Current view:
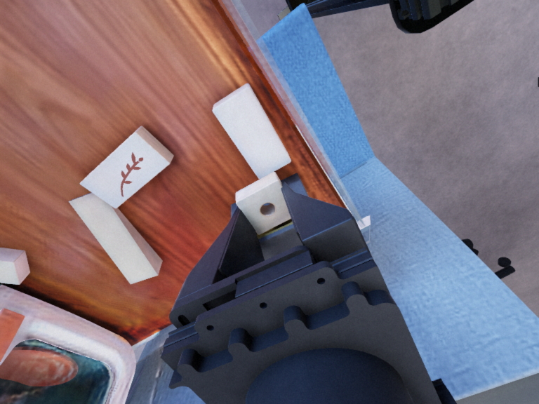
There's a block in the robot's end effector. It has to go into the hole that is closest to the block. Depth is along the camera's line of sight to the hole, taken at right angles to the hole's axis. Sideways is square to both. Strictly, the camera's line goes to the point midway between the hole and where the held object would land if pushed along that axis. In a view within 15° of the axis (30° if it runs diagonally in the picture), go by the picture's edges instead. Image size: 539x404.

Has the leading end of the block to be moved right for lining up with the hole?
No
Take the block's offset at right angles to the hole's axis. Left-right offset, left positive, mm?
-6.9 mm
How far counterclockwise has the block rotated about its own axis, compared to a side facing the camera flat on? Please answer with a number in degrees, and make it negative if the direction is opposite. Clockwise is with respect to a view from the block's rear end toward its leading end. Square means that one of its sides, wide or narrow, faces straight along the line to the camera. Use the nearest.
-9.2
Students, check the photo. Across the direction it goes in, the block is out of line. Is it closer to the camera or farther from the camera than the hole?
Closer
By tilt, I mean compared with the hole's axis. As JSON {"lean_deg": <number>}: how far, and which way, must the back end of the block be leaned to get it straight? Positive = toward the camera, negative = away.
{"lean_deg": 4.6}
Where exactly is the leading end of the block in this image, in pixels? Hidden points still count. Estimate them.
(276, 219)
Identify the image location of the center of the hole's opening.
(267, 224)
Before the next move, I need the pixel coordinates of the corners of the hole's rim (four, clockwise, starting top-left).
(246, 226), (286, 207), (291, 222), (248, 242)
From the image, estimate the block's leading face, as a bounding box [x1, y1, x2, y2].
[256, 204, 298, 235]
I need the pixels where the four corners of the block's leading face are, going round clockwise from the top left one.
(256, 223), (293, 204), (298, 215), (258, 235)
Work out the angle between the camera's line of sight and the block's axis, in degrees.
57.5
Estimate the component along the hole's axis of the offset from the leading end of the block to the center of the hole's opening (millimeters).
1.5
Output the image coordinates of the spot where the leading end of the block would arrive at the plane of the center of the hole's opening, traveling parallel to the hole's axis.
(277, 221)
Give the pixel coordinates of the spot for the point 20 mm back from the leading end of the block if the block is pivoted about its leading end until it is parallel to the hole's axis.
(263, 198)
